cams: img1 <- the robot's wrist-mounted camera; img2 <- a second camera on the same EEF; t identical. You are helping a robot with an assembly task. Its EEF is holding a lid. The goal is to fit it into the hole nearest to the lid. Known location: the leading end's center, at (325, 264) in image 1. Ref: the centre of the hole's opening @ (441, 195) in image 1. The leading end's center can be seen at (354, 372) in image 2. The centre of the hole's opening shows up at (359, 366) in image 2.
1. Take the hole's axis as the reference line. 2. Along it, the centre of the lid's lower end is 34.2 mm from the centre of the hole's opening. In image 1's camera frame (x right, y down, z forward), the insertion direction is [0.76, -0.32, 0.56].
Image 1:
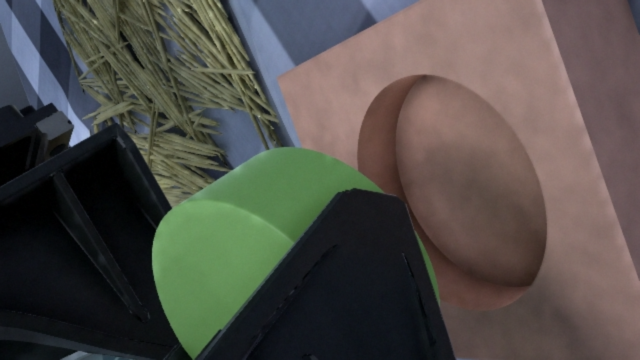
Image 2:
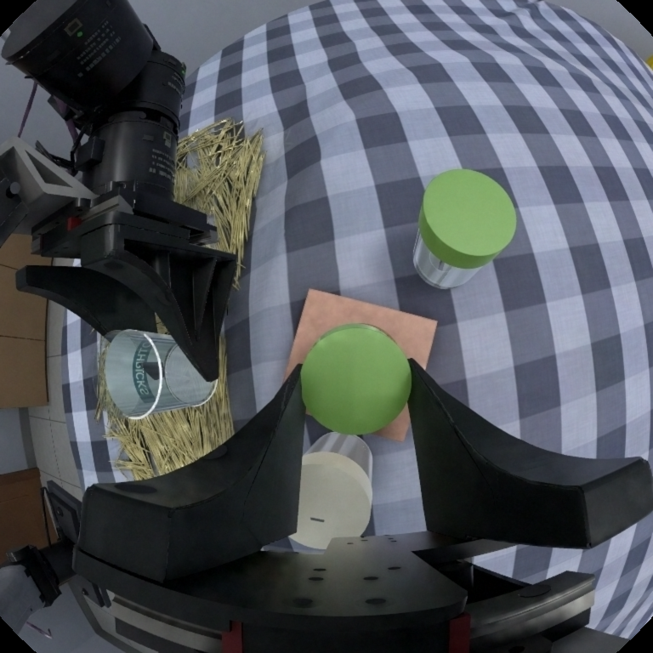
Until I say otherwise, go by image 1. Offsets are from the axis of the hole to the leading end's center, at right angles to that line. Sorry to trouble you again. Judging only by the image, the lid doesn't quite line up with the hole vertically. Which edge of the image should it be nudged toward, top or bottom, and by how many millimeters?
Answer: Top, 2.2 mm
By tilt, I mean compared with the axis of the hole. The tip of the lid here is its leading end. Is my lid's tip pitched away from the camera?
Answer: Yes.
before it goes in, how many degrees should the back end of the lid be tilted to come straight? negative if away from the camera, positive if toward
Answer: -8°
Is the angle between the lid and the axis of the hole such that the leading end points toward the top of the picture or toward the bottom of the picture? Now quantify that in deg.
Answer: Up, 11°
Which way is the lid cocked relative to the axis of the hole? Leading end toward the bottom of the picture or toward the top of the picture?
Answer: Up
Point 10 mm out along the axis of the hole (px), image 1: (408, 211)
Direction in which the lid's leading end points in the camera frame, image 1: [0.59, -0.44, 0.68]
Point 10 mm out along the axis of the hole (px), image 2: (358, 366)
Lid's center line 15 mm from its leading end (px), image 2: (355, 380)
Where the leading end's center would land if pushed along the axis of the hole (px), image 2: (359, 369)
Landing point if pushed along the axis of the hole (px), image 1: (445, 205)
